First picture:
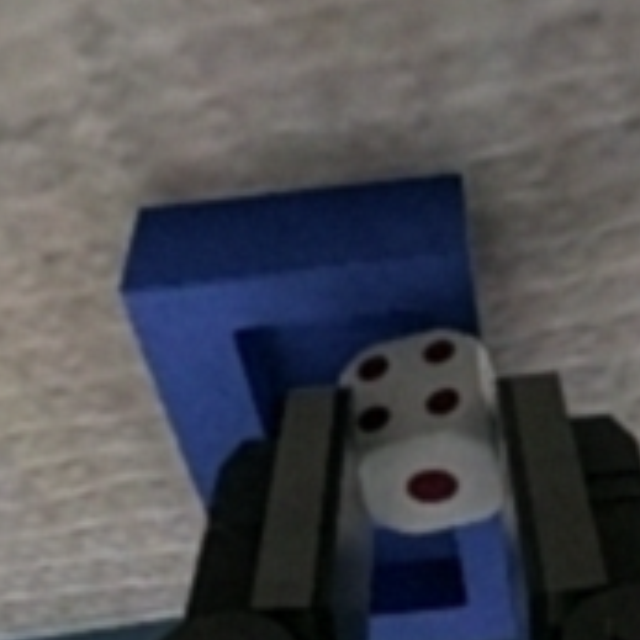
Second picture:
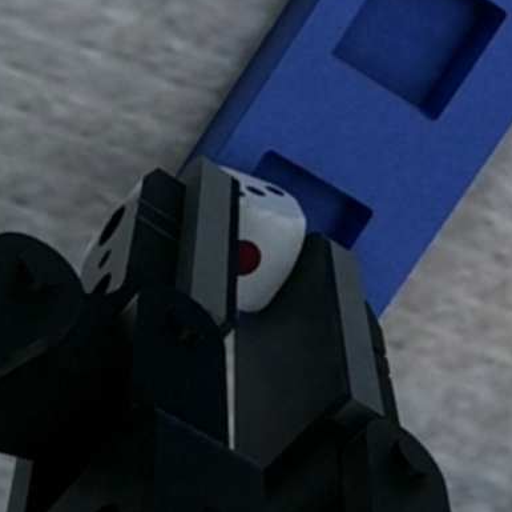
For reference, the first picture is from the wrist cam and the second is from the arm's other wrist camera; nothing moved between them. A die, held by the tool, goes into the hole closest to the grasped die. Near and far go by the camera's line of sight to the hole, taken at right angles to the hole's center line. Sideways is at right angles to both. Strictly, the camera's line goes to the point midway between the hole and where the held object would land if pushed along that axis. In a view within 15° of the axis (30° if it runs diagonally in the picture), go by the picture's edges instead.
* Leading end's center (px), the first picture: (425, 381)
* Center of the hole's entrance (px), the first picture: (338, 385)
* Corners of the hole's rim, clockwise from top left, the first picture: (230, 329), (417, 309), (438, 435), (269, 452)
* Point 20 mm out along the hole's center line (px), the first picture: (336, 516)
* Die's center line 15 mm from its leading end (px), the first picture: (431, 479)
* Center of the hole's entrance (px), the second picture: (286, 233)
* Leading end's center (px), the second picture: (229, 218)
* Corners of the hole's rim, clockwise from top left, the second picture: (268, 147), (376, 211), (304, 317), (196, 256)
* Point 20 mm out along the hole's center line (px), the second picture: (311, 284)
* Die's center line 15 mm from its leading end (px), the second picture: (241, 255)
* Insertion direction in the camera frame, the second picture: [-0.10, -0.20, 0.97]
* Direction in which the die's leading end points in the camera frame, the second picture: [-0.09, -0.20, 0.98]
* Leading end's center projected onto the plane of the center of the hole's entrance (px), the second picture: (227, 212)
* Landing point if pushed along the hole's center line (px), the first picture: (424, 365)
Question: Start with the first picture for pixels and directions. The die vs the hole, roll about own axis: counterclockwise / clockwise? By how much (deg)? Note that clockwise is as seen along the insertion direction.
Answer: Counterclockwise, 10 degrees
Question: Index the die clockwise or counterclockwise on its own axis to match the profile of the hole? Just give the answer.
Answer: Clockwise
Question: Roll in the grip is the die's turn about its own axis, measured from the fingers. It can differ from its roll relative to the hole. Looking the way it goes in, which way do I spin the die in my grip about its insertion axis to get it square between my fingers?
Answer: Clockwise
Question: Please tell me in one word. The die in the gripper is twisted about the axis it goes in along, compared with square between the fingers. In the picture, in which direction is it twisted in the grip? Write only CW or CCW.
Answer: CCW
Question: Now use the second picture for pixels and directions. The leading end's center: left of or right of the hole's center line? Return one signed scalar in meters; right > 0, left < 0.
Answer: -0.0077
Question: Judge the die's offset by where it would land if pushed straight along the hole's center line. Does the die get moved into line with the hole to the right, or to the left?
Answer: right
